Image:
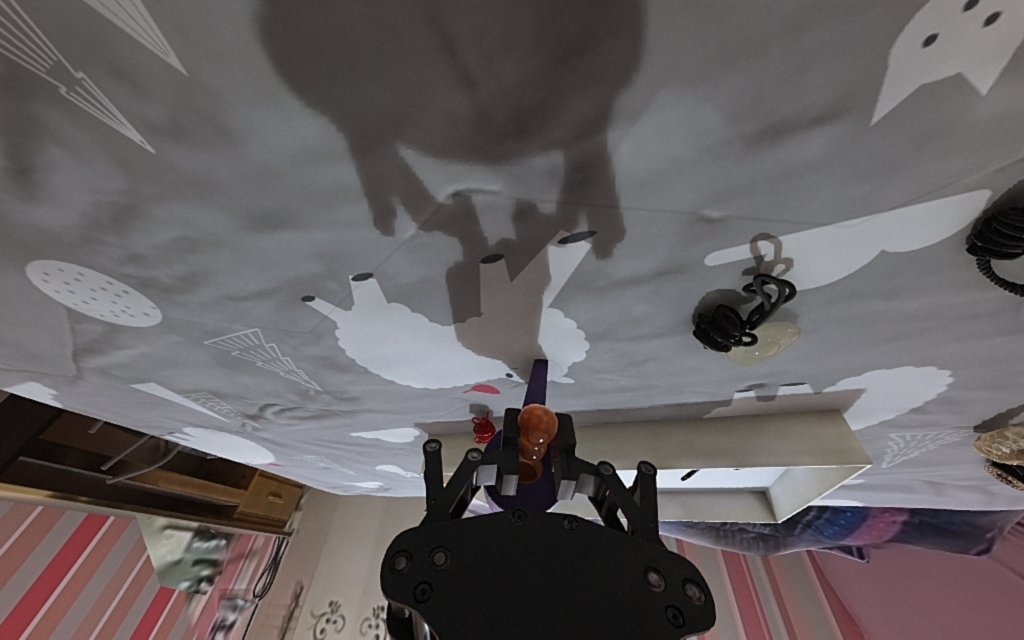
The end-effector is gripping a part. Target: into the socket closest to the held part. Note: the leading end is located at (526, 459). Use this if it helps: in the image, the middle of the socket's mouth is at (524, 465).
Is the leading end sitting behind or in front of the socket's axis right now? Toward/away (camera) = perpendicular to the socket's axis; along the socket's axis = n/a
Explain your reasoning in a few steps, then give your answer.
Leading end at (526, 459), socket at (524, 465)
Gap along the axis ≈ 1.9 mm
Pushed straight in, it lands at (526, 460)
Its miss has a component of 5.3 px away from the viewer
Scale that way ≈ 2.11 px/mm
Offset = 5.3 / 2.11 = 2.5 mm
Answer: behind

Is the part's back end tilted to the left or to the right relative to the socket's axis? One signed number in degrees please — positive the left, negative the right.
-2

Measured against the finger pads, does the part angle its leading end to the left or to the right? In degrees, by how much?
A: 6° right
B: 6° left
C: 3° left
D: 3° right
C

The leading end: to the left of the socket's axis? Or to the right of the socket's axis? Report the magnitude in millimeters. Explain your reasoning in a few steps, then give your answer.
Leading end at (526, 459), socket at (524, 465)
Gap along the axis ≈ 1.9 mm
Pushed straight in, it lands at (526, 460)
Its miss has a component of 1.0 px to the right
Scale that way ≈ 2.04 px/mm
Offset = 1.0 / 2.04 = 0.5 mm
Answer: 0.5 mm right

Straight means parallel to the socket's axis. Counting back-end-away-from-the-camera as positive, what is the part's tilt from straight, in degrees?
18 degrees

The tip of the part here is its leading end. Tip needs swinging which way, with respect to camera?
Away from the camera.
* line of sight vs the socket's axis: 15°
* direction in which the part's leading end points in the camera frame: [-0.14, 0.82, 0.55]
